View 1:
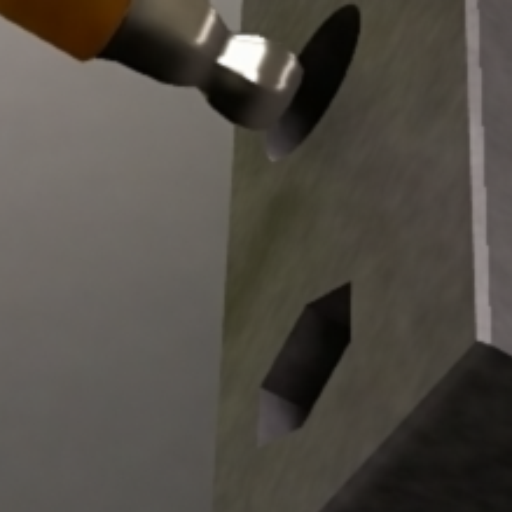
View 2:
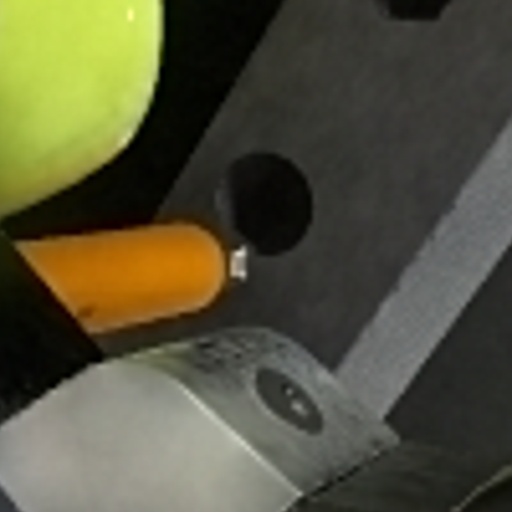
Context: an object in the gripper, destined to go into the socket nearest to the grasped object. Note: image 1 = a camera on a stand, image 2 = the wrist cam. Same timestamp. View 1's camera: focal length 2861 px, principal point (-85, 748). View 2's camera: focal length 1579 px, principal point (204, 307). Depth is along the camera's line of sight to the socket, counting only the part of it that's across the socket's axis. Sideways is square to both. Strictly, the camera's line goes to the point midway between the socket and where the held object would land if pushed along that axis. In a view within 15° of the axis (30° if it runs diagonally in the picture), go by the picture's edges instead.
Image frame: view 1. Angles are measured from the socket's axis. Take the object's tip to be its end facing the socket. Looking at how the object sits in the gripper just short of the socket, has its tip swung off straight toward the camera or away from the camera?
Its tip has swung 5° toward the camera.

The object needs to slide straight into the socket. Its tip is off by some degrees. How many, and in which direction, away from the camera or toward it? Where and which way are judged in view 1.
5 degrees, toward the camera.

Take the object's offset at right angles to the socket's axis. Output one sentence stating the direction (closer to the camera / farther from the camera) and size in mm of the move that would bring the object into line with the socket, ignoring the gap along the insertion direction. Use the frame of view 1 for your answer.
Move it 5 mm farther from the camera.

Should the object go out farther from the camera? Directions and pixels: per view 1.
Yes

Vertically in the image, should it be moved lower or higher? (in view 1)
Higher

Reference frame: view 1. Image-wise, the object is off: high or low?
Low
